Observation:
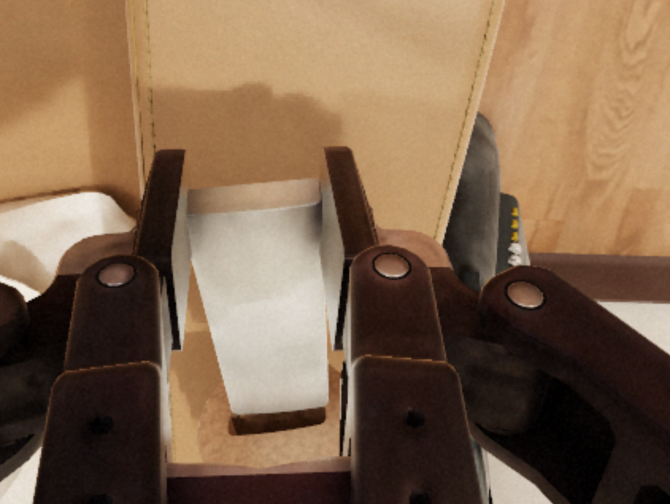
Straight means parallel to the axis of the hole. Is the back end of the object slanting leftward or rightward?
It slants rightward.
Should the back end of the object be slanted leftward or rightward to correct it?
It should be slanted leftward.
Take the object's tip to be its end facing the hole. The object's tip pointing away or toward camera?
away
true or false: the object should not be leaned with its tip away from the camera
true
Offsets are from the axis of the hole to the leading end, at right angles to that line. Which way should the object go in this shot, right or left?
It should go left.
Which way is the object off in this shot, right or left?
It's off to the right.
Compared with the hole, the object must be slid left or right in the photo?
Left
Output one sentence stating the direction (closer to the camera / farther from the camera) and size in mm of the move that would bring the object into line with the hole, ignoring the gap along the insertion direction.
Move it 2.0 mm closer to the camera.
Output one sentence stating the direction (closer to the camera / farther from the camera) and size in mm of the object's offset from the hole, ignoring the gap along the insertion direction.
The object is 2.0 mm farther from the camera.
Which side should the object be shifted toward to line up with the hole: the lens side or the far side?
the lens side
